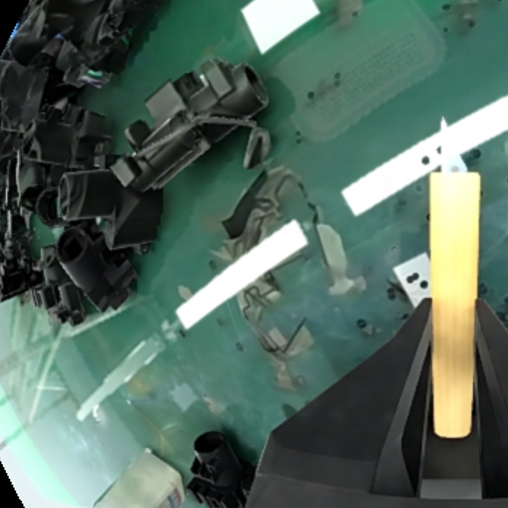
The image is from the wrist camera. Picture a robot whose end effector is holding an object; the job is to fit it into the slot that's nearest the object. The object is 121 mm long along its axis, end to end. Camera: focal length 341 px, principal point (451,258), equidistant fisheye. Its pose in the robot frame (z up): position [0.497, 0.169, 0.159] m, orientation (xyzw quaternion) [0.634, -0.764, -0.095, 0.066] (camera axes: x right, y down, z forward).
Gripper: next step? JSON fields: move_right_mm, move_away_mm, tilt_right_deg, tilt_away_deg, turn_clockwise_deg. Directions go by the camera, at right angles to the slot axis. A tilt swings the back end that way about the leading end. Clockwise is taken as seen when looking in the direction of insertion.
{"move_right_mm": 0.1, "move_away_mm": 2.2, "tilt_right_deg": -2, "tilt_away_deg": -16, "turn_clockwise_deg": 0}

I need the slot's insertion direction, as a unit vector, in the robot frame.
[-0.93, 0.17, -0.32]

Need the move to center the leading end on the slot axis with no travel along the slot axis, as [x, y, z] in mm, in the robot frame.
[0.7, -0.1, -2.1]

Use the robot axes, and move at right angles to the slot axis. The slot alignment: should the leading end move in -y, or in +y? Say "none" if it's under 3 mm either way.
none

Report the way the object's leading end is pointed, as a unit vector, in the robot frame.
[-0.98, 0.19, -0.03]

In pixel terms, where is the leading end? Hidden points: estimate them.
(452,433)

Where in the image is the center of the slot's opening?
(452,431)

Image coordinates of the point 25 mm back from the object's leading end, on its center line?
(453,387)

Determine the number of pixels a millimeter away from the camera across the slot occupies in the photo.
2.0

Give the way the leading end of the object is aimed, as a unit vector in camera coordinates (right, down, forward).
[-0.01, 0.96, 0.26]

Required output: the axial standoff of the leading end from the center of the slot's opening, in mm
2.6

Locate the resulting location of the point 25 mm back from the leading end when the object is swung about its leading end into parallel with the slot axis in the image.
(451,401)

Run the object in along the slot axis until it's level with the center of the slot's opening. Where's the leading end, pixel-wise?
(452,436)
